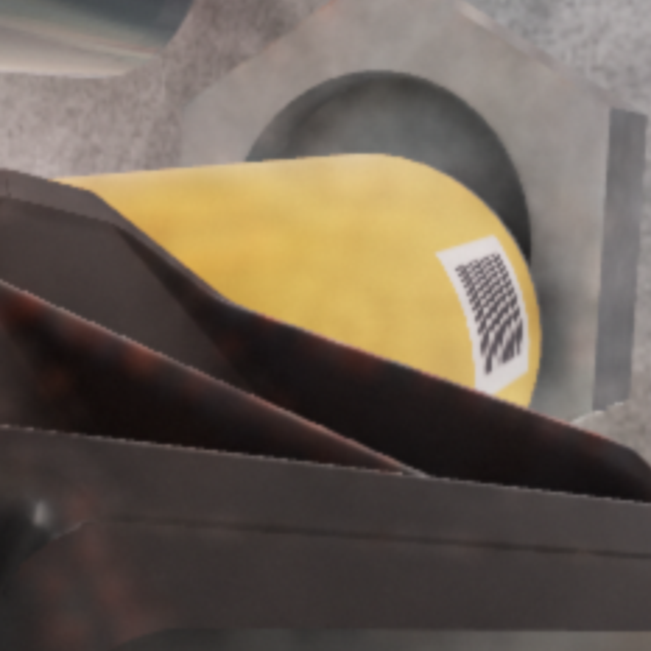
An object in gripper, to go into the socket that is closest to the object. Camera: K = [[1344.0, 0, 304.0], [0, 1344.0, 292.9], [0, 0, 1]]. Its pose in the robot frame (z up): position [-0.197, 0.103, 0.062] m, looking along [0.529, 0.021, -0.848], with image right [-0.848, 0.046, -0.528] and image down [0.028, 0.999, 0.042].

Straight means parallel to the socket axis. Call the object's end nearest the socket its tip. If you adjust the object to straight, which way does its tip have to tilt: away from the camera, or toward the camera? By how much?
Toward the camera, 7.3 degrees
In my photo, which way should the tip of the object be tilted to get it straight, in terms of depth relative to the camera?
Toward the camera
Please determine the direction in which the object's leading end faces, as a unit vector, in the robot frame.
[0.13, -0.09, -0.99]
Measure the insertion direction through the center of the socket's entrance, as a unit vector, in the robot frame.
[0.00, 0.00, -1.00]
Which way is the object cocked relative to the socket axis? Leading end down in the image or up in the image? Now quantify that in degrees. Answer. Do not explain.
up, 5.2°
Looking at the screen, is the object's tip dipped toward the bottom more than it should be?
No
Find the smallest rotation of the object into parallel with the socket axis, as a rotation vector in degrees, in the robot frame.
[5, 8, 0]
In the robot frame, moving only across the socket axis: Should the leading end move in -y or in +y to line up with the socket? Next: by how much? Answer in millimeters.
-y, 15.8 mm
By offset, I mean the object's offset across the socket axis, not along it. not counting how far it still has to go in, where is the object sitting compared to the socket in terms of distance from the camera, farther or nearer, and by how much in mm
nearer, 2.5 mm
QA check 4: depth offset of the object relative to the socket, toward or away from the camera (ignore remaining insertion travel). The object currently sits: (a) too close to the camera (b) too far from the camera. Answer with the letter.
a
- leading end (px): (372, 328)
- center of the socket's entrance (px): (368, 245)
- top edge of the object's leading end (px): (352, 155)
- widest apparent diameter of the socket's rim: 348 px
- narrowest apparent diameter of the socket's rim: 304 px
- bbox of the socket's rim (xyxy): [225, 70, 531, 418]
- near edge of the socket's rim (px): (530, 229)
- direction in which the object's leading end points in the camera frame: [0.41, -0.12, 0.91]
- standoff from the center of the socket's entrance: 5.6 mm
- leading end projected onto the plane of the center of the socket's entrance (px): (386, 327)
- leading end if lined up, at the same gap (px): (353, 245)
